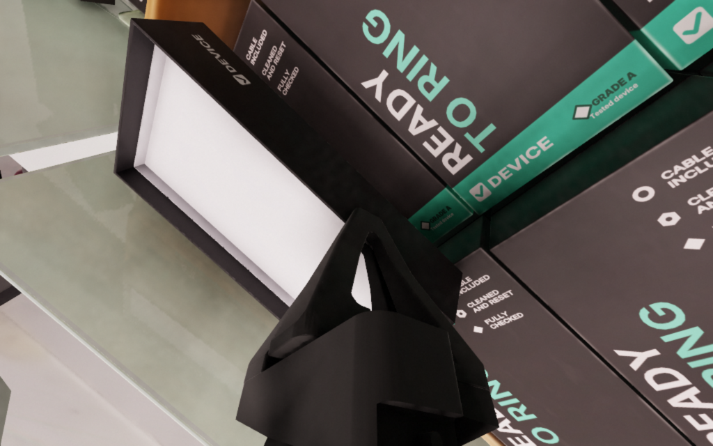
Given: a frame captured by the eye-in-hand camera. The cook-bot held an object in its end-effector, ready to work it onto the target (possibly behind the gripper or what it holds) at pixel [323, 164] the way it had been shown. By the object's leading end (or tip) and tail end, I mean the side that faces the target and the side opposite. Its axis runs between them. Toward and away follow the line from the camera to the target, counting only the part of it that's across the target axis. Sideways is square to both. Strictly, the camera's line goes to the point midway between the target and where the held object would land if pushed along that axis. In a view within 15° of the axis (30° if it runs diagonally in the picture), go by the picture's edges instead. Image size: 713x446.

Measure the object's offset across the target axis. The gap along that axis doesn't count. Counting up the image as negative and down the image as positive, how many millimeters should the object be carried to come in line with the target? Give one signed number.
-13.0 mm
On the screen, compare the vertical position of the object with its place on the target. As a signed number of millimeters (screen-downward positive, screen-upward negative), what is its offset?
+13.0 mm
